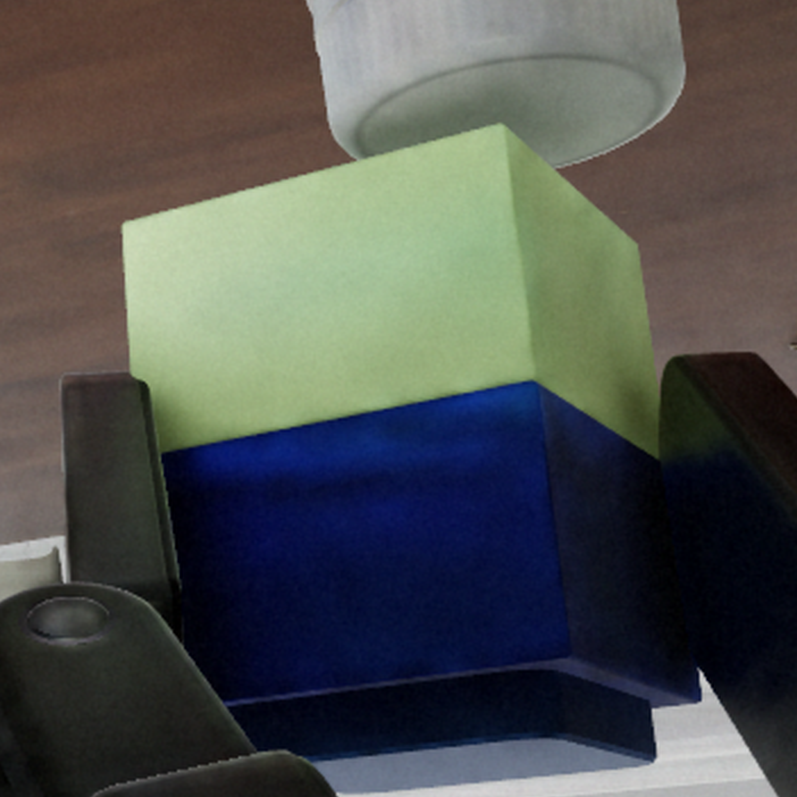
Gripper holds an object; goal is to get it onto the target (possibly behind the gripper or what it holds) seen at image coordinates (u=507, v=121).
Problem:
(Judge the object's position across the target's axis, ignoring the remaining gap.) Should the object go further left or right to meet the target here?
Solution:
right

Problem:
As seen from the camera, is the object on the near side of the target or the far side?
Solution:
far

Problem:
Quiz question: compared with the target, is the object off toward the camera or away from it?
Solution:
Away from it

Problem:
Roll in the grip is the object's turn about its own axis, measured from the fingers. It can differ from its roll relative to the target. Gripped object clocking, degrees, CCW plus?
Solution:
+31.9°

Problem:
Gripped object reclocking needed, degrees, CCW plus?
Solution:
-31.9°
